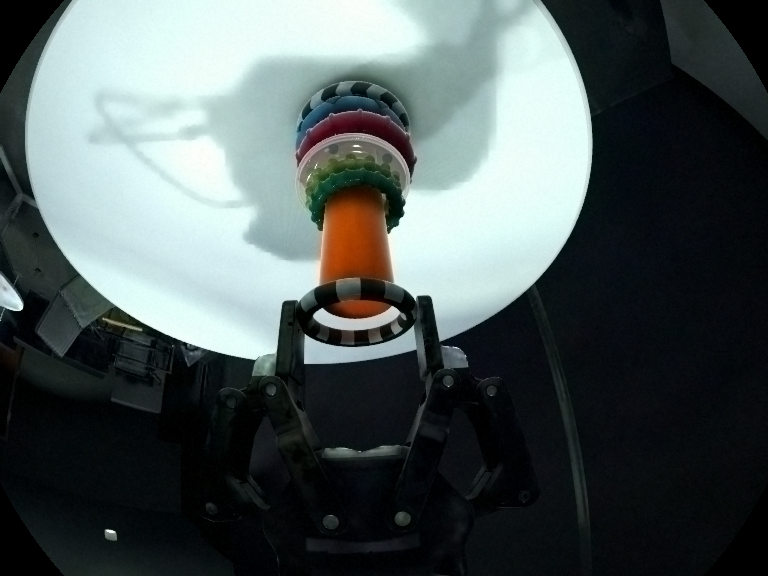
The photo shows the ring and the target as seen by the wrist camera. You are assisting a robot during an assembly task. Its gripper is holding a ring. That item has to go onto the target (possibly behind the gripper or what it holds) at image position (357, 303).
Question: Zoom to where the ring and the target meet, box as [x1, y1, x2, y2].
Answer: [270, 210, 470, 410]
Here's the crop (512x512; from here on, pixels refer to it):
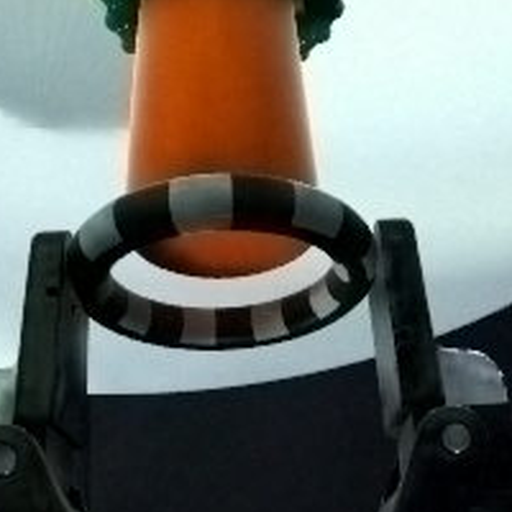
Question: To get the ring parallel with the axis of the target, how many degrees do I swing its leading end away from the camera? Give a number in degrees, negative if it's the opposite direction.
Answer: -0.4
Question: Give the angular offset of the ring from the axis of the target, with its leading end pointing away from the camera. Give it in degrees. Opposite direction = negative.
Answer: 0.4
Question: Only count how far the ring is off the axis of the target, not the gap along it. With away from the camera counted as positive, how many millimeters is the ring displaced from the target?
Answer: -2.9 mm
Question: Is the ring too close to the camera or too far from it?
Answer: Too close
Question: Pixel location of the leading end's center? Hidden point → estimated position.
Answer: (220, 253)
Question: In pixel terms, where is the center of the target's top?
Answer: (223, 240)
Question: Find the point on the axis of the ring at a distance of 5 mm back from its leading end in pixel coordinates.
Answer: (221, 276)
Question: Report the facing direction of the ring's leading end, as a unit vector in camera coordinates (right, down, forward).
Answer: [-0.09, -0.84, 0.54]
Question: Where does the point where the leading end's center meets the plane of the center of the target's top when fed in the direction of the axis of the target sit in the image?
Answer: (220, 233)
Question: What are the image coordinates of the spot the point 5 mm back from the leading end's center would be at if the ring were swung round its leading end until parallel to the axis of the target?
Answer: (221, 276)
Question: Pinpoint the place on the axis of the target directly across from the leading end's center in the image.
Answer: (224, 260)
